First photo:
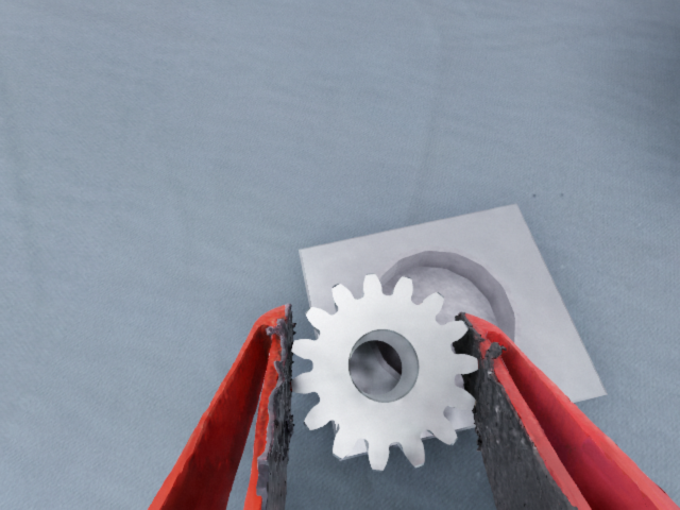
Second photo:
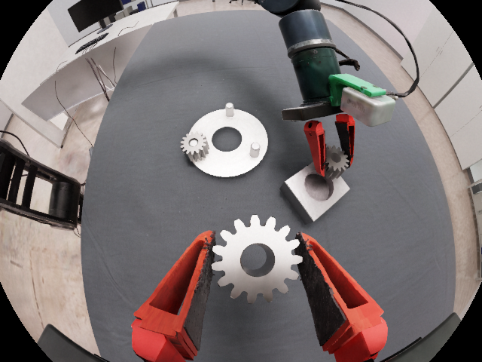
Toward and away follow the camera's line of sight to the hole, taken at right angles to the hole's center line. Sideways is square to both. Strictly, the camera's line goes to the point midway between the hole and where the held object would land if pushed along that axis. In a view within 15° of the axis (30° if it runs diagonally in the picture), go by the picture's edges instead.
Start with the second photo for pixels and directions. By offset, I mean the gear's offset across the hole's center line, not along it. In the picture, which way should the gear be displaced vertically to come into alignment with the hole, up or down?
Down
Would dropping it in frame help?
Yes
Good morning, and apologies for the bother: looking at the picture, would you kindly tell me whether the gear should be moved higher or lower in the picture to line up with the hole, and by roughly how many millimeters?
Lower, by 10 mm
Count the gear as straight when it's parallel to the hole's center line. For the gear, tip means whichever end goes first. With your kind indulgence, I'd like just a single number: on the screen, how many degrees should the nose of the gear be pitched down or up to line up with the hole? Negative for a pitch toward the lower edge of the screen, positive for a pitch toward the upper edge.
+6°
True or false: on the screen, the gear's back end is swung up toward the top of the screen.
True
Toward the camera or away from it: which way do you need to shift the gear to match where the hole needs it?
Toward
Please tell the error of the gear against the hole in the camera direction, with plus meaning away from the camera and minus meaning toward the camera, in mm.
+27 mm
